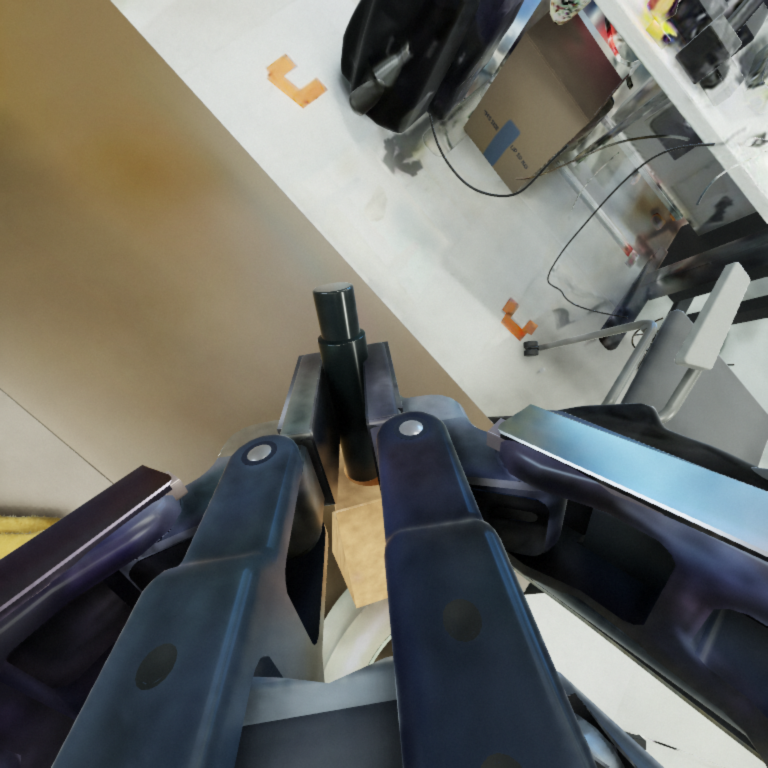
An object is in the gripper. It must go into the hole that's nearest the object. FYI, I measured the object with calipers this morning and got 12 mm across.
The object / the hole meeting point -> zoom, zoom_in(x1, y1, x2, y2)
zoom_in(270, 320, 460, 510)
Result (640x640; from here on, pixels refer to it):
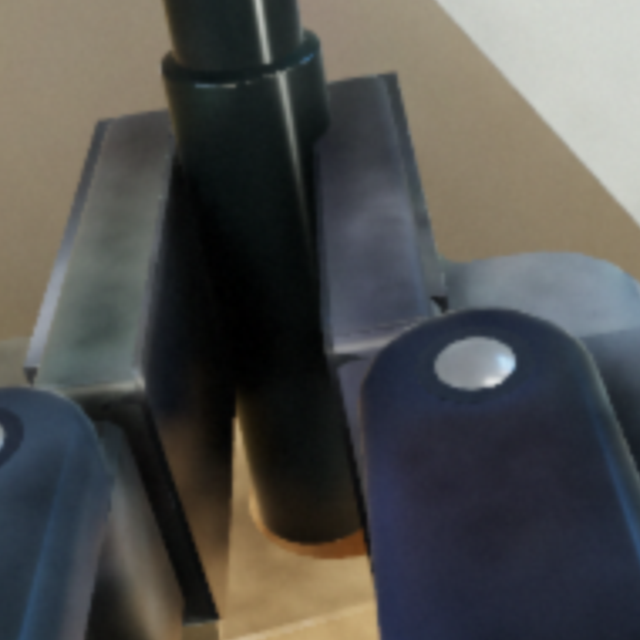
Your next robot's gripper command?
Shift the object 2 mm right. Then push it straight in.
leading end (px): (321,498)
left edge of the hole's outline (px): (248,503)
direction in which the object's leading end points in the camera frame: [0.11, 0.86, 0.49]
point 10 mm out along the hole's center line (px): (332,404)
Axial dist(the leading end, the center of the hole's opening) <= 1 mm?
yes
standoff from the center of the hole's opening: 1 mm
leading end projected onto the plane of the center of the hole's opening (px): (322,505)
